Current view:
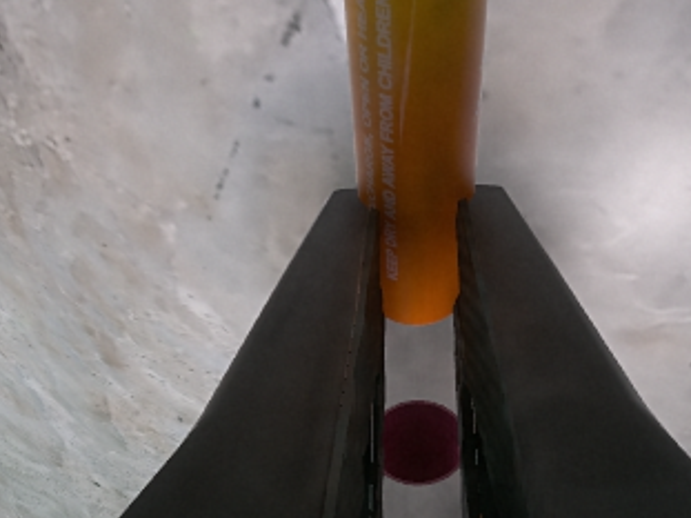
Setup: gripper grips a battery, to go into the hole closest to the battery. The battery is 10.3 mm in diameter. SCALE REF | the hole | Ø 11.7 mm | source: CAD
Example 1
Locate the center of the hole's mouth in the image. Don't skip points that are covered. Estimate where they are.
[418, 441]

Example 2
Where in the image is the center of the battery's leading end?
[416, 293]

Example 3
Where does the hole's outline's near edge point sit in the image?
[419, 482]

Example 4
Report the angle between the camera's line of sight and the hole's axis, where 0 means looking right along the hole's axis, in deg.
30.3

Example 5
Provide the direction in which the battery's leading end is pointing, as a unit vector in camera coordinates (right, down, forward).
[-0.01, 0.72, 0.69]

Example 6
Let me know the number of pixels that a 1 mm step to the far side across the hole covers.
6.8

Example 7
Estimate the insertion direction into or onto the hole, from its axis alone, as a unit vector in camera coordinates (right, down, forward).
[0.00, 0.77, 0.64]

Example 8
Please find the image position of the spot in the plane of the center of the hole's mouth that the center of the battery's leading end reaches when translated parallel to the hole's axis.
[418, 426]

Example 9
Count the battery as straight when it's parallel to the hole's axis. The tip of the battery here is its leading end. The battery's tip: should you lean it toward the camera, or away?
toward

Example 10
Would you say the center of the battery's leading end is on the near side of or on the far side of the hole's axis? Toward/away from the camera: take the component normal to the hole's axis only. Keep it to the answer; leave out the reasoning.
Far side

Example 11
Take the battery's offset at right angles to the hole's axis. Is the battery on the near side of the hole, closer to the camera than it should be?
No

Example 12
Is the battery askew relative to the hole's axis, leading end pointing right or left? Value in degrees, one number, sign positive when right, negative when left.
-0.5
